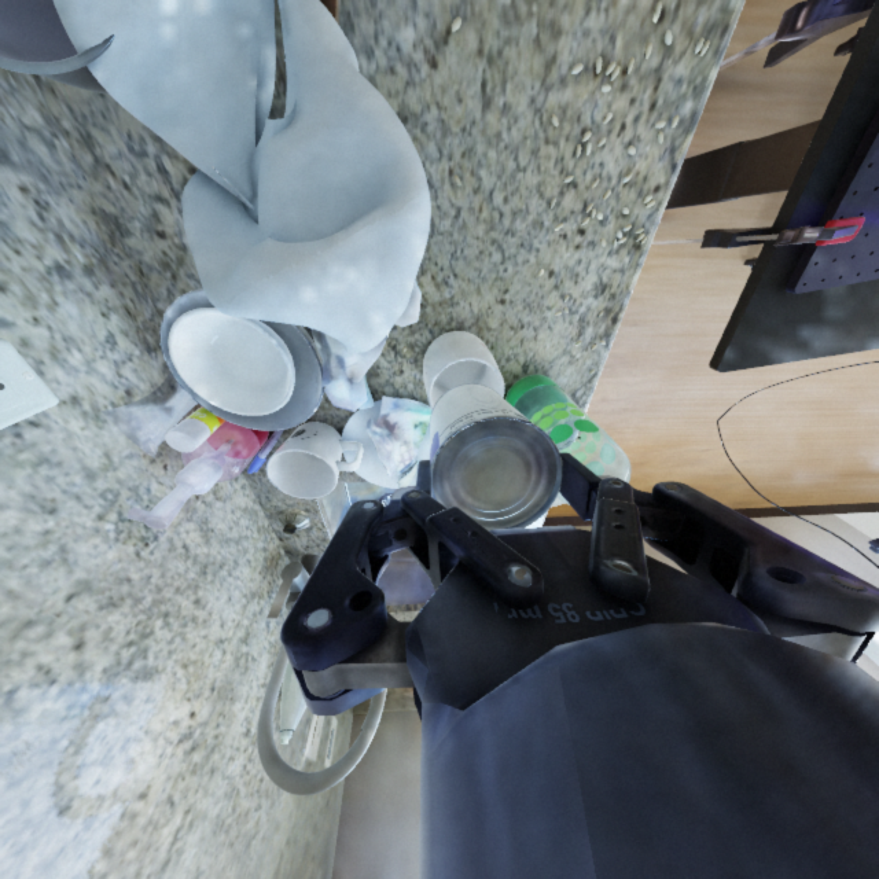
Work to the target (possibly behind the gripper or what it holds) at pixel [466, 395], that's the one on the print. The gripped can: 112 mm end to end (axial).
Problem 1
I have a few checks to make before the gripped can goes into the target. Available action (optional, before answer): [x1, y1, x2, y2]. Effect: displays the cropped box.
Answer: [290, 300, 630, 640]
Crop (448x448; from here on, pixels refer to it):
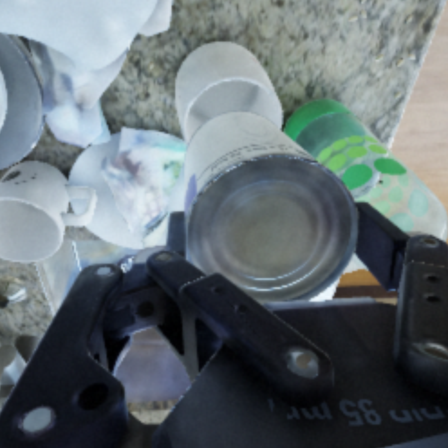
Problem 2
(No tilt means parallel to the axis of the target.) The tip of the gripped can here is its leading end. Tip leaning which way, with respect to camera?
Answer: Away from the camera.
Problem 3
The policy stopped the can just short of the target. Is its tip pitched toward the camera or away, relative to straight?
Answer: Its tip is pitched away from the camera.
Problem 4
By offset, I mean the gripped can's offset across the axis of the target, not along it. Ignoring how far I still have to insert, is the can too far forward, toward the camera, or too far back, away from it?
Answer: It's too far forward.
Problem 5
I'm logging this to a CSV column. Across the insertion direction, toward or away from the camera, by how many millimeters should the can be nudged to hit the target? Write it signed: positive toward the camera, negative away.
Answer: -6.2
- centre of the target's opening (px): (232, 125)
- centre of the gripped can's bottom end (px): (236, 162)
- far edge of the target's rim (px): (244, 163)
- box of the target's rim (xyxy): [185, 80, 279, 165]
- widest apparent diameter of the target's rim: 95 px
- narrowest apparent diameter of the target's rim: 83 px
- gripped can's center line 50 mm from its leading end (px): (247, 187)
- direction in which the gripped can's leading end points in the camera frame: [-0.03, -0.35, 0.94]
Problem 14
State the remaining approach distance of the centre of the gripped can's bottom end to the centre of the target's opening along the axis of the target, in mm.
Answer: Hard to tell at this size: probably 49 to 82 mm. A closer look would help.
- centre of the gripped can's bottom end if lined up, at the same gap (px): (246, 167)
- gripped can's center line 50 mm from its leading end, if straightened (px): (250, 207)
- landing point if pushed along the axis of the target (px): (224, 122)
